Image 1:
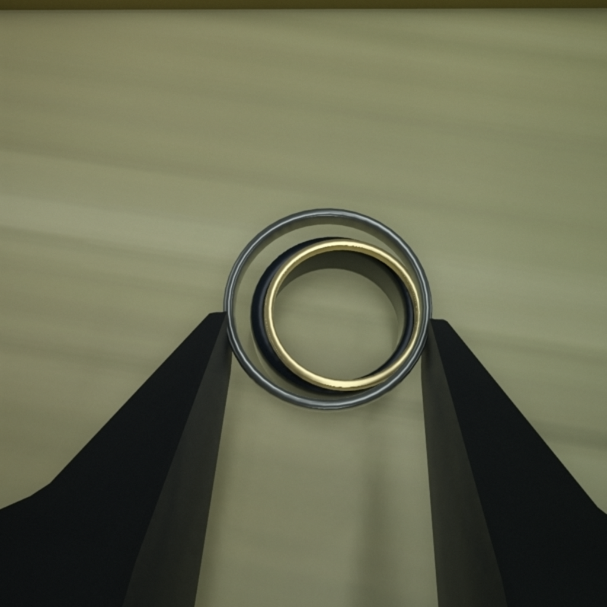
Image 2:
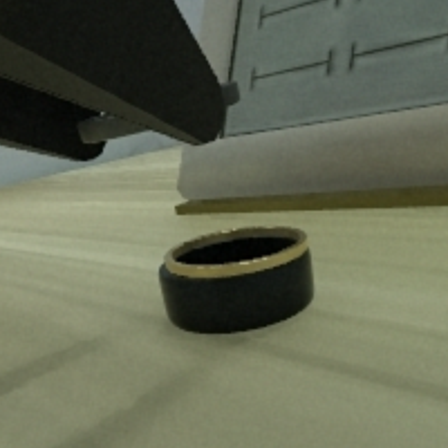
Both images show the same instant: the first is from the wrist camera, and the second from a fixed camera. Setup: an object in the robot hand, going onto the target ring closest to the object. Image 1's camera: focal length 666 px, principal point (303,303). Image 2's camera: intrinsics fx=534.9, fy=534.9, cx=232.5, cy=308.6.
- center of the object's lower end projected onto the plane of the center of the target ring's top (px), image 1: (322,361)
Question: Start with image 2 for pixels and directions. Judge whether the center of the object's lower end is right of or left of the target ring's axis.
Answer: left
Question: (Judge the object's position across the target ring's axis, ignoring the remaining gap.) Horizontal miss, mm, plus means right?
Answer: -7 mm
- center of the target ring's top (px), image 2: (234,243)
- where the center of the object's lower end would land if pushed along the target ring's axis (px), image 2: (189,257)
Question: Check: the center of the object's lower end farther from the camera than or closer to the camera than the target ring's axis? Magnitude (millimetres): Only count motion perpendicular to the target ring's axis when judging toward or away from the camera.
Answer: 4 mm closer
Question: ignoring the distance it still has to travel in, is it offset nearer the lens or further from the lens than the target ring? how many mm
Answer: nearer the lens, 4 mm
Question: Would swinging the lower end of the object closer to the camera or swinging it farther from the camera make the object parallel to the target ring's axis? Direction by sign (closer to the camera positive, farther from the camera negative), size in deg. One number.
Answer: 3
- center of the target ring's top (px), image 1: (344,309)
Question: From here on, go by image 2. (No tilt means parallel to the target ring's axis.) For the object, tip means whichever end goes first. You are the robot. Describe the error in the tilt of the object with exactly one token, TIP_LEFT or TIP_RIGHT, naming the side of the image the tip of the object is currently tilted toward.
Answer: TIP_RIGHT
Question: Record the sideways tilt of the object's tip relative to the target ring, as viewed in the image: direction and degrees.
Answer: Right, 5°
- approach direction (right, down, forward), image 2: [0.16, 0.92, 0.35]
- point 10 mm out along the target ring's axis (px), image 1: (348,279)
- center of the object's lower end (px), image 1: (327,310)
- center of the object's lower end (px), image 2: (162,121)
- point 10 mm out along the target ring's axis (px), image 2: (223,175)
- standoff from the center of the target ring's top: 19 mm
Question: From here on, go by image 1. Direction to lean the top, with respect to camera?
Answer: Away from the camera.
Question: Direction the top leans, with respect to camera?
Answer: Toward the camera.
